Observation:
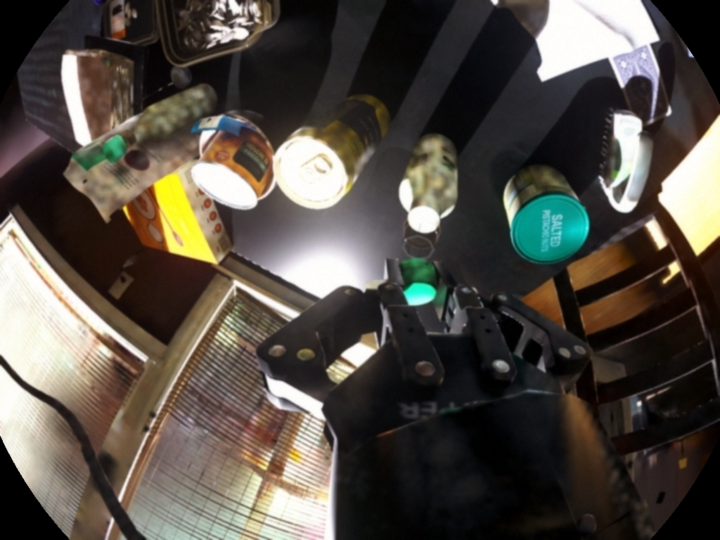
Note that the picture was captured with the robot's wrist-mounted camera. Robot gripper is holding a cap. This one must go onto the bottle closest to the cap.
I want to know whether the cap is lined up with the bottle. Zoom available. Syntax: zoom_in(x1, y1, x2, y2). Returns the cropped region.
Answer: zoom_in(360, 210, 470, 320)
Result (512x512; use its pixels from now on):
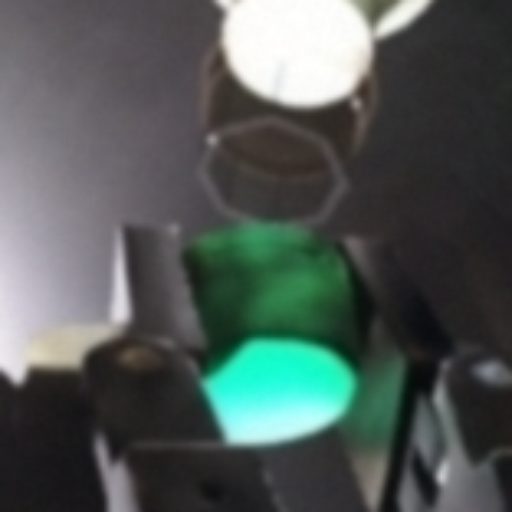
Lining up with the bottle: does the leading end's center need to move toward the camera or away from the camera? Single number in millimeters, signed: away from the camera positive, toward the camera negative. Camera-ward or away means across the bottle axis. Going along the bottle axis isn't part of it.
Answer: -10.8
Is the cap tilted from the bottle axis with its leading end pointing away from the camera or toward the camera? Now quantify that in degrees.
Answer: Toward, 4°
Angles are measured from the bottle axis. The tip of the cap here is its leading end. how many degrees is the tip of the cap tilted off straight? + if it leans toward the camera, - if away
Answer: +4°
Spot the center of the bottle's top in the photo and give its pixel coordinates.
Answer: (270, 176)
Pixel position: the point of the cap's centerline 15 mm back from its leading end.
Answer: (263, 376)
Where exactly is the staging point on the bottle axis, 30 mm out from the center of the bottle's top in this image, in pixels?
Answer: (235, 343)
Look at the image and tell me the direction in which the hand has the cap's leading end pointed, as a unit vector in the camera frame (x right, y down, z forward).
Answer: [0.05, -0.78, 0.63]
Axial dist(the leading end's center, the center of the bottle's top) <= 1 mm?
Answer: No
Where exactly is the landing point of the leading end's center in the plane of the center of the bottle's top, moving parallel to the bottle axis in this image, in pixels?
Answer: (265, 234)
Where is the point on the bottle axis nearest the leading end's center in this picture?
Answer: (260, 226)
